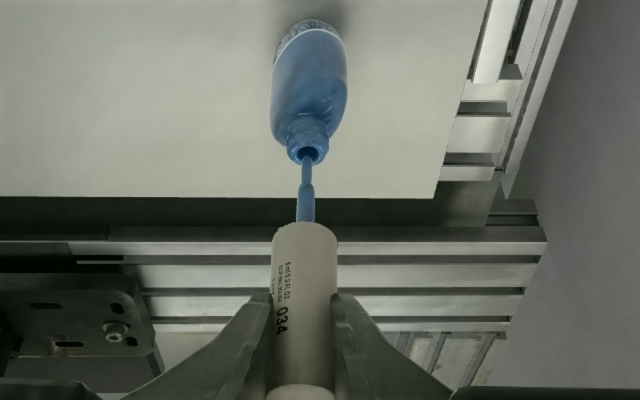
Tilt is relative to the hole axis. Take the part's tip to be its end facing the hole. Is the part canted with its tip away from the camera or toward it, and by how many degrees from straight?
Tip away from the camera, 4°
